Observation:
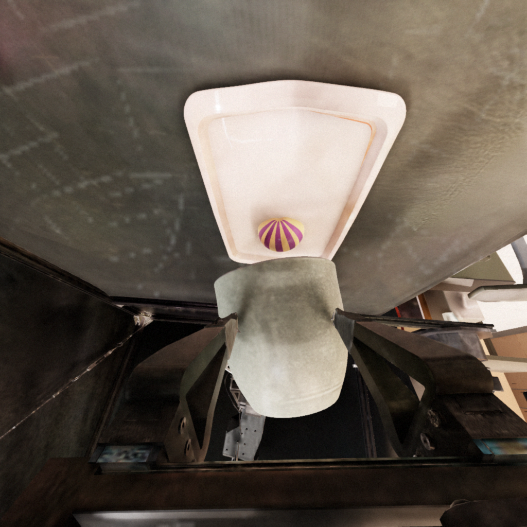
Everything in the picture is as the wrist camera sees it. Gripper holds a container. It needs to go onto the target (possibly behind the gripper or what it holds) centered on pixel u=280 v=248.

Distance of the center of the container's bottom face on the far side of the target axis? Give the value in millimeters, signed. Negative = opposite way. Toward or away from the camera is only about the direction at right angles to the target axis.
-2.3

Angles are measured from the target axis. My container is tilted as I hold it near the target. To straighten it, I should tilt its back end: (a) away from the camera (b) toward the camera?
b

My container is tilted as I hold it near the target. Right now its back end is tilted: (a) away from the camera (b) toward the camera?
a

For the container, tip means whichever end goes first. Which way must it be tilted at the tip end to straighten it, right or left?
right

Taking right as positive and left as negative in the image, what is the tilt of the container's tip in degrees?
-13°

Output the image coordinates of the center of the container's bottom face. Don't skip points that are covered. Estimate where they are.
(274,277)

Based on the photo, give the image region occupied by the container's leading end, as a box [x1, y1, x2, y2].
[214, 255, 334, 291]

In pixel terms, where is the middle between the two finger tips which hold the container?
(285,316)

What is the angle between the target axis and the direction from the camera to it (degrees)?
56

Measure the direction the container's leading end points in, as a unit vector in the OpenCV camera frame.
[-0.14, -0.94, 0.32]

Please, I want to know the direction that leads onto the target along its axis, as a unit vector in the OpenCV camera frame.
[0.09, -0.86, 0.50]

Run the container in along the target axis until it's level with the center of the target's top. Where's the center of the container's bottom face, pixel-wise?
(276,247)
